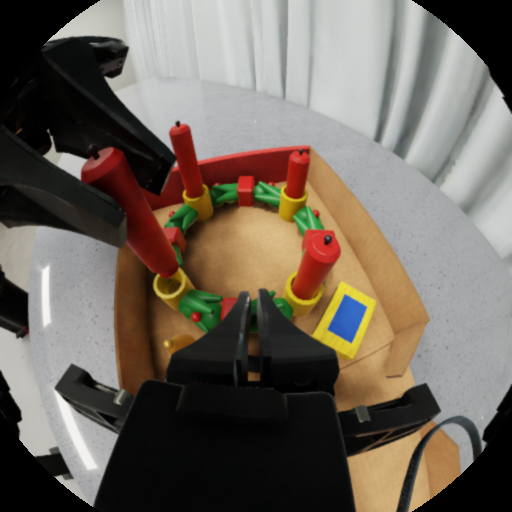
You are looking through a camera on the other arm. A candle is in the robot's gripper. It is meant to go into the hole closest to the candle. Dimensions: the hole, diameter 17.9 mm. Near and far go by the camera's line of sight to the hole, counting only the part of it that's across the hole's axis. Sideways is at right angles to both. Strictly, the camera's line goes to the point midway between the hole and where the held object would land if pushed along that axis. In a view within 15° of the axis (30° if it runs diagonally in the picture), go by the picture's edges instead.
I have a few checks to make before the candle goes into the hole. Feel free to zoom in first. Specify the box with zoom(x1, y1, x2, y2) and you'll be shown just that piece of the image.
zoom(120, 190, 260, 330)
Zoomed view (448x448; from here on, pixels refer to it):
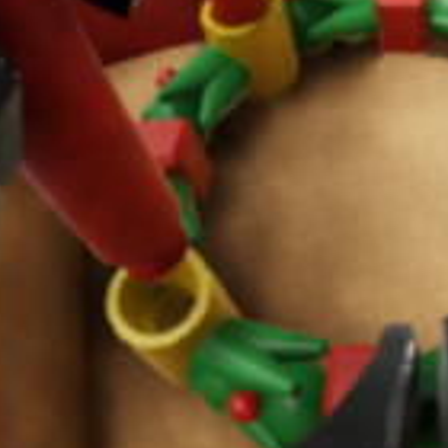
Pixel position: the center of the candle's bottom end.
(157, 252)
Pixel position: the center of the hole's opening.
(157, 293)
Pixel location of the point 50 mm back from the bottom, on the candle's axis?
(9, 41)
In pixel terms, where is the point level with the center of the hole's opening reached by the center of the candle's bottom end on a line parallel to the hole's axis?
(202, 311)
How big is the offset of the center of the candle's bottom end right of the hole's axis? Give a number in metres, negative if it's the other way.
0.0048
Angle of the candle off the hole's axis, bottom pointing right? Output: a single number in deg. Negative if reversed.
1
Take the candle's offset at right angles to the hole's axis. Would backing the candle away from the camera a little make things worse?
No
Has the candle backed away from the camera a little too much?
No
